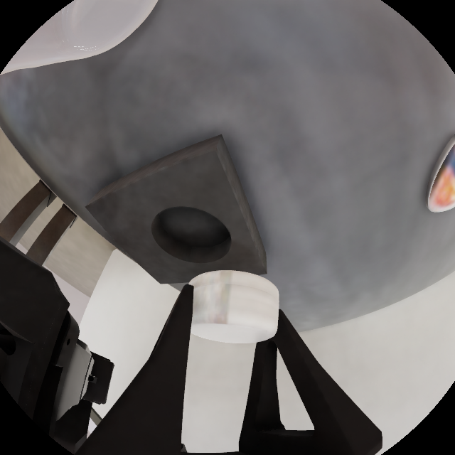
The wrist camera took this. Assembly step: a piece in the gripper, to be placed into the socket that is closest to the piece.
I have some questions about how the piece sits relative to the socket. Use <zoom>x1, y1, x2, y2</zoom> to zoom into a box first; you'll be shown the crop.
<zoom>100, 120, 380, 400</zoom>
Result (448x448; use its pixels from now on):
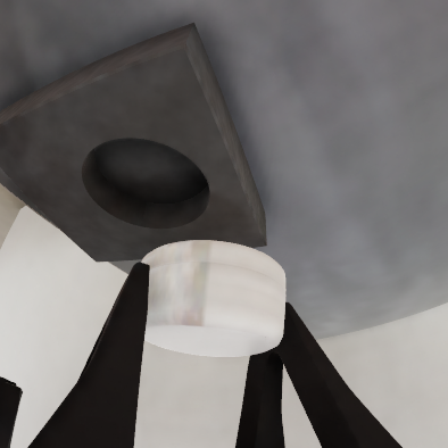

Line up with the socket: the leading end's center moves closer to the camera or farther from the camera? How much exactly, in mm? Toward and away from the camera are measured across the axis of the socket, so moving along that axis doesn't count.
closer, 4.4 mm

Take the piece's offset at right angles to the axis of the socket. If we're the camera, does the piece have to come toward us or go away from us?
toward us

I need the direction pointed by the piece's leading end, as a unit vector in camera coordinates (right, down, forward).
[0.10, -0.70, 0.71]

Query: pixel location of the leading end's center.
(212, 276)

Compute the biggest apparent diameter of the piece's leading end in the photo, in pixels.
144 px

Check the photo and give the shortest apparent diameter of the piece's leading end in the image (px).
64 px

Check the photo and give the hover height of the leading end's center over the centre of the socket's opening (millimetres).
24.0 mm

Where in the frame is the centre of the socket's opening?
(143, 190)

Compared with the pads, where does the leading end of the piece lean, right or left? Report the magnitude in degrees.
0 degrees

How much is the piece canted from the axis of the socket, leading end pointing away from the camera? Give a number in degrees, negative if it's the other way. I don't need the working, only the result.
0

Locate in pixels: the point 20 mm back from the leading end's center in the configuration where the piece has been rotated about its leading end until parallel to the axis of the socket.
(207, 342)
